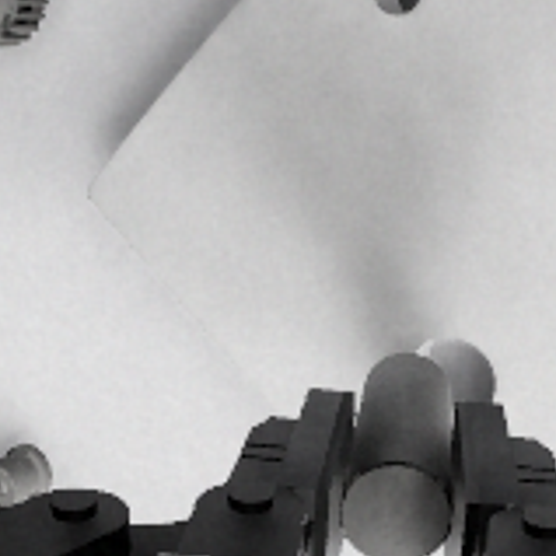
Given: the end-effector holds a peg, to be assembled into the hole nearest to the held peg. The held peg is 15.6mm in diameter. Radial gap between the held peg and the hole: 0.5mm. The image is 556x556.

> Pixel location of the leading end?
[407, 393]
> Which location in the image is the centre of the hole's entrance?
[451, 381]
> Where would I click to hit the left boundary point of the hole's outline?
[407, 377]
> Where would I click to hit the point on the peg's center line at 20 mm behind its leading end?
[403, 435]
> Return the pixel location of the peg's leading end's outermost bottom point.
[406, 434]
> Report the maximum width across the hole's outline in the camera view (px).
91
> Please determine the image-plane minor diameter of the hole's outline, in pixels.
83
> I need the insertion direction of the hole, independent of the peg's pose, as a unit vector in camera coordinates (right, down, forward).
[0.33, -0.25, 0.91]
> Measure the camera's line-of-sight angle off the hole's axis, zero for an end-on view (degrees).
23
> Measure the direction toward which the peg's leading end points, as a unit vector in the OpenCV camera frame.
[0.05, -0.29, 0.96]
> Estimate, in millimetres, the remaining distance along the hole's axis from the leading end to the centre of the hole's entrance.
10.9 mm
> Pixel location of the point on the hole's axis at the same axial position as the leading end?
[433, 399]
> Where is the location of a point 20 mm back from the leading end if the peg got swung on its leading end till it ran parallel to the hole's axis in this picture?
[367, 430]
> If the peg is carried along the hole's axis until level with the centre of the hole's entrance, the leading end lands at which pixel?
[425, 376]
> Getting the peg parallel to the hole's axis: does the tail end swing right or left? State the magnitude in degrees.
16 deg left
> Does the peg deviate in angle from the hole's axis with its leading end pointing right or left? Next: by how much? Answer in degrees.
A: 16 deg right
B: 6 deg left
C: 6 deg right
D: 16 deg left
D
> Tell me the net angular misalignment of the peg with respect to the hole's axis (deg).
17
